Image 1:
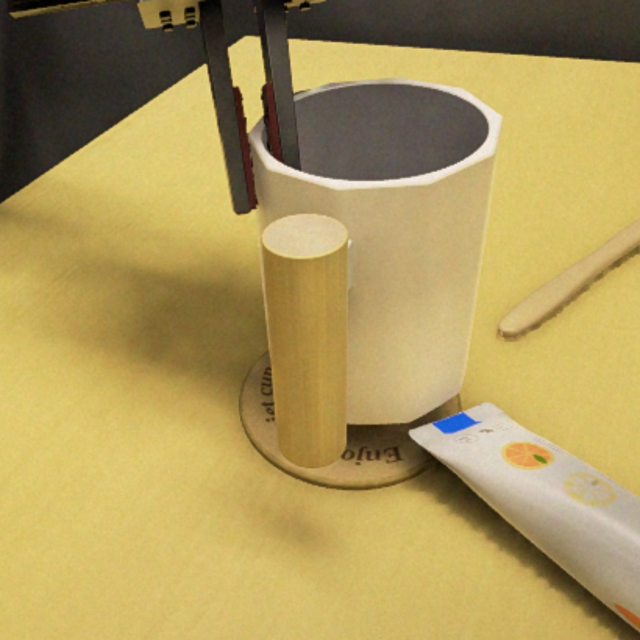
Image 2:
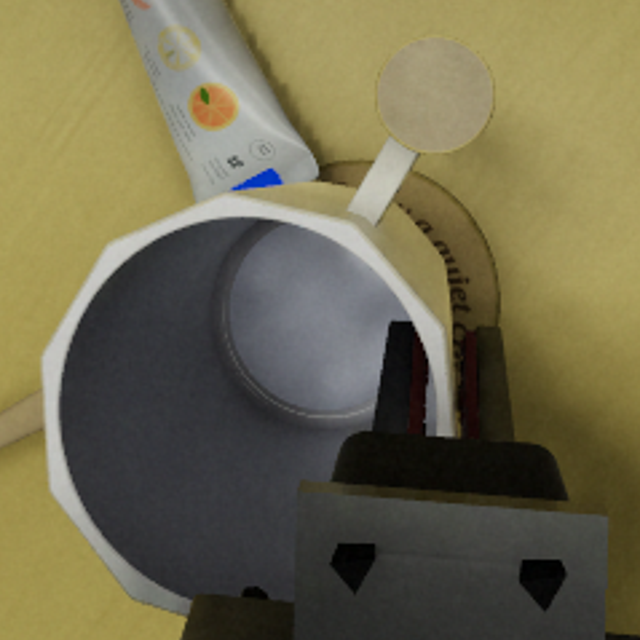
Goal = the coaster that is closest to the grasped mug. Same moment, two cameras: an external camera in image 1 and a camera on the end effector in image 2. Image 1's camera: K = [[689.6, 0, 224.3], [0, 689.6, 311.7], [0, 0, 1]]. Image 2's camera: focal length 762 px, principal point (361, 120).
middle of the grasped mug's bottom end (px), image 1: (367, 353)
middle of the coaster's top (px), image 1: (347, 394)
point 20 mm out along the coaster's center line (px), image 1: (347, 362)
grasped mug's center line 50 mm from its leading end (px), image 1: (369, 258)
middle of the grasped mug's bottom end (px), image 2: (325, 308)
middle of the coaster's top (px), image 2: (360, 298)
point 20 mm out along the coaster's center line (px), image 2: (352, 309)
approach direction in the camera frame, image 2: [0.12, 0.04, 0.99]
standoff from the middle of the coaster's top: 24.5 mm
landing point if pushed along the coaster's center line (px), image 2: (337, 295)
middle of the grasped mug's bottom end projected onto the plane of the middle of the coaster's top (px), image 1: (365, 392)
